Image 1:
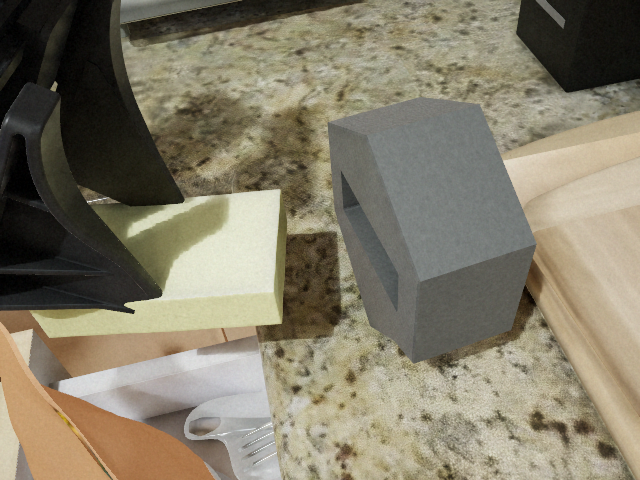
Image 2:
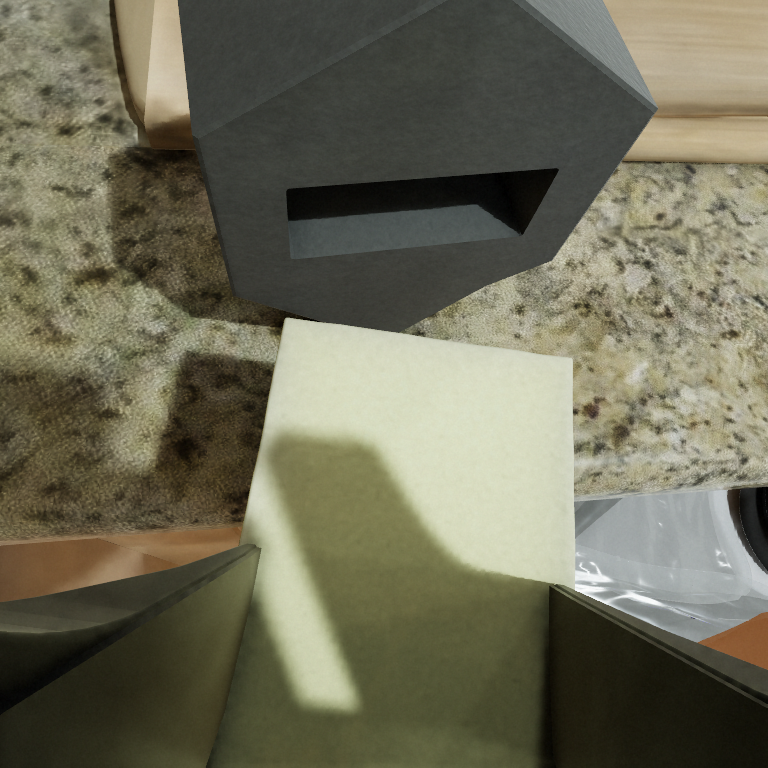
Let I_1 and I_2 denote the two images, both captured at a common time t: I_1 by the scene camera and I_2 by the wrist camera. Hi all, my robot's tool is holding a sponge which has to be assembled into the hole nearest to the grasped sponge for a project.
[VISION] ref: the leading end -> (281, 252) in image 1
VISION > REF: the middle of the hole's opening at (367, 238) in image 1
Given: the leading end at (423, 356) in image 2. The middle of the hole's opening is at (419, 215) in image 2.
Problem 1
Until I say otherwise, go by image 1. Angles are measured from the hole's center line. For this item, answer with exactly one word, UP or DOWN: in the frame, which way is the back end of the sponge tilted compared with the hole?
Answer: UP

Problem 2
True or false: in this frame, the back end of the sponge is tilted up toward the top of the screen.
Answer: True

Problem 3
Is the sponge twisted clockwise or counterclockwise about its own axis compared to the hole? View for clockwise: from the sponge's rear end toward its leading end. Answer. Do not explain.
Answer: Counterclockwise

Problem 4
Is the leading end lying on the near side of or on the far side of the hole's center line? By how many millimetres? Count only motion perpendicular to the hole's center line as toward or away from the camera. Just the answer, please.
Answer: Far side, 7 mm

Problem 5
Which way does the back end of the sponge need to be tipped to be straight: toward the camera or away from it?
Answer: The back end needs to be tipped toward the camera.

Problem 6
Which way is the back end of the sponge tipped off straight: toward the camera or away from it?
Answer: The back end is tipped away from the camera.

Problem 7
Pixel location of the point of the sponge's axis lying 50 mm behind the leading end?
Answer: (181, 260)

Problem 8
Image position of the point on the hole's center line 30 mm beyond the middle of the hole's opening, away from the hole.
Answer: (309, 256)

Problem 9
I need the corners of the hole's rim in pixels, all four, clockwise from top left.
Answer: (340, 169), (398, 274), (397, 313), (343, 210)

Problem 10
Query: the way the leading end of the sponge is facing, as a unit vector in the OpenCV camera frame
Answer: [0.99, -0.07, -0.08]

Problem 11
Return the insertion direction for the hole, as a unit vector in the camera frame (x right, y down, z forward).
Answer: [0.94, -0.29, 0.16]

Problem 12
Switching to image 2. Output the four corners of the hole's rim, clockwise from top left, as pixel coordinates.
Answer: (285, 188), (561, 167), (522, 236), (290, 259)

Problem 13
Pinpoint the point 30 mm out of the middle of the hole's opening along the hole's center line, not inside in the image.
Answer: (446, 309)

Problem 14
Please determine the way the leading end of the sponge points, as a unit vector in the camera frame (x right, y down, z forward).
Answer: [0.12, -0.93, 0.36]

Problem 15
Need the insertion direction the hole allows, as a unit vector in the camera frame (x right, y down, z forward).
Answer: [-0.20, -0.92, 0.35]

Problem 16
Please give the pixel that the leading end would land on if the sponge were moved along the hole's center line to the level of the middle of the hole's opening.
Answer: (388, 222)

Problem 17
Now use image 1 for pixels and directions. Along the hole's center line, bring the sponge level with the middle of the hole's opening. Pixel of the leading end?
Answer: (361, 228)
